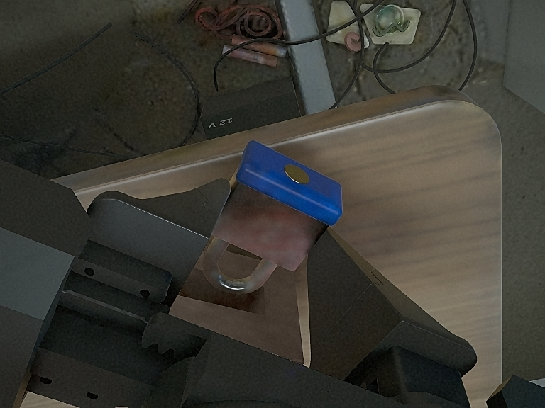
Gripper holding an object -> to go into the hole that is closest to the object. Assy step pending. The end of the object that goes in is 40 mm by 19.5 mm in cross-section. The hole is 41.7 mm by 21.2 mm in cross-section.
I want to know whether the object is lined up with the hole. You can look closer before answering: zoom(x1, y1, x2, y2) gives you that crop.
zoom(90, 100, 370, 380)
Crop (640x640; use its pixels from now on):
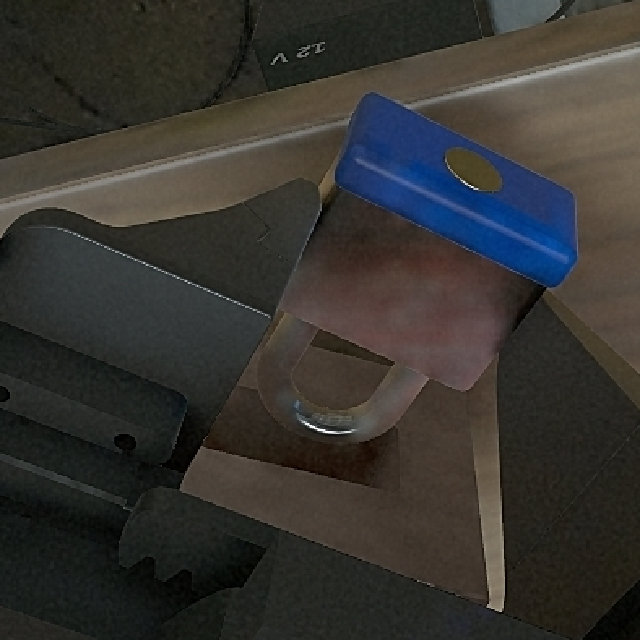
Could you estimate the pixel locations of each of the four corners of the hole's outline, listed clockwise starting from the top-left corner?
(210, 378), (398, 425), (400, 494), (196, 445)
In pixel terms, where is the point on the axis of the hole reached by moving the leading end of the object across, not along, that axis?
(309, 417)
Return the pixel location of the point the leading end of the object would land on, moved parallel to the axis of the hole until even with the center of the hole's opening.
(294, 448)
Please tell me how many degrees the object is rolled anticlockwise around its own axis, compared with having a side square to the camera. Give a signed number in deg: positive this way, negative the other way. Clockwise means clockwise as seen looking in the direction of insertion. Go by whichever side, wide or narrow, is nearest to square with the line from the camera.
+13.8
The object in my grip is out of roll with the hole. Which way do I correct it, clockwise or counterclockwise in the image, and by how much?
Counterclockwise, by 5.0°.
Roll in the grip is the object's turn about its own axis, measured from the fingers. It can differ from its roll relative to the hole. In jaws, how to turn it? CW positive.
-2.0°
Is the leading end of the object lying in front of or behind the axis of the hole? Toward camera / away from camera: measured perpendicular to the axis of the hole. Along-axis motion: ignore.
In front
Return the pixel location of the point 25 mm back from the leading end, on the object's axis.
(355, 349)
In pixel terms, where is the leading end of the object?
(301, 431)
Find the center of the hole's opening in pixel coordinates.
(303, 434)
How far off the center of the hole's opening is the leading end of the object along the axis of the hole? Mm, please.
4.9 mm
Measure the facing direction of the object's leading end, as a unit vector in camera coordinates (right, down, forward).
[-0.46, 0.71, 0.54]
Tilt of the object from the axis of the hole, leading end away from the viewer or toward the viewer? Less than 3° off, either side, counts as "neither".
Away
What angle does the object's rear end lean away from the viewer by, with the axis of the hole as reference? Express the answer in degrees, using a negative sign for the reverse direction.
-5.2
